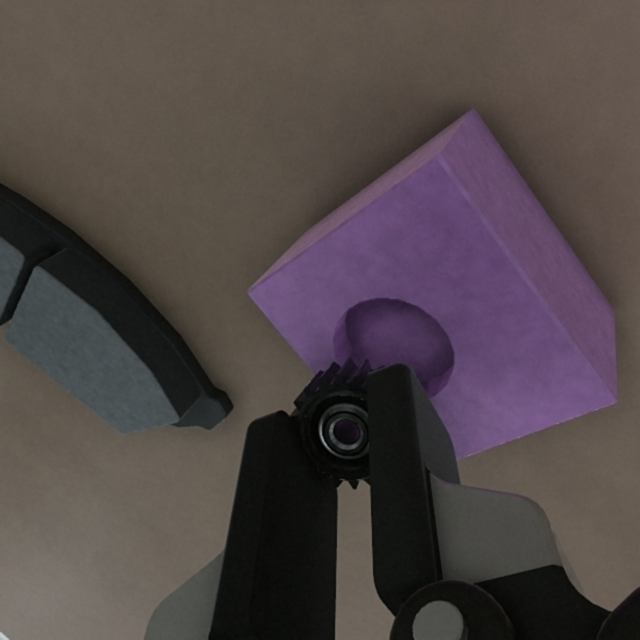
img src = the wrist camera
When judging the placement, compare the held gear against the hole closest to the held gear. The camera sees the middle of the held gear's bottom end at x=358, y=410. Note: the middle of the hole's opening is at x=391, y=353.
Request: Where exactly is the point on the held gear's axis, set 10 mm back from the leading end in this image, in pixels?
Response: x=347, y=431

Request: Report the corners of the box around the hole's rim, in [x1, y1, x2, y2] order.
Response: [333, 298, 453, 403]

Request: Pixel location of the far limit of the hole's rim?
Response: x=370, y=395

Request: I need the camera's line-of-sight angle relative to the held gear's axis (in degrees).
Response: 22.9 deg

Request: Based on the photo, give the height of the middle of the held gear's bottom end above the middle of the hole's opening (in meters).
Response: 0.0052 m

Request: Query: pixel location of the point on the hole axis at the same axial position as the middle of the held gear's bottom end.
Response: x=383, y=369

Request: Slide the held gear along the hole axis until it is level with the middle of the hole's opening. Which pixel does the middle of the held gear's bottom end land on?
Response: x=366, y=393

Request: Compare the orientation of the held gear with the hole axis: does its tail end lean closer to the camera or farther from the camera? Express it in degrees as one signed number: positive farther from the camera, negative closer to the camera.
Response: -19.4

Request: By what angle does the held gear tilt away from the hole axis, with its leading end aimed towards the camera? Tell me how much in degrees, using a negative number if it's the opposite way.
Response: -19.4

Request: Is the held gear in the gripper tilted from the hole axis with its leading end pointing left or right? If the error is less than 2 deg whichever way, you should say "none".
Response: none

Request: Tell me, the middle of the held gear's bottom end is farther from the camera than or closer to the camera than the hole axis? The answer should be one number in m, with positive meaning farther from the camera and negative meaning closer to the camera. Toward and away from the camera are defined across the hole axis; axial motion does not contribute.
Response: 0.0109

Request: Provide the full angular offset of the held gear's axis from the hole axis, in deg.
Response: 19.4 deg
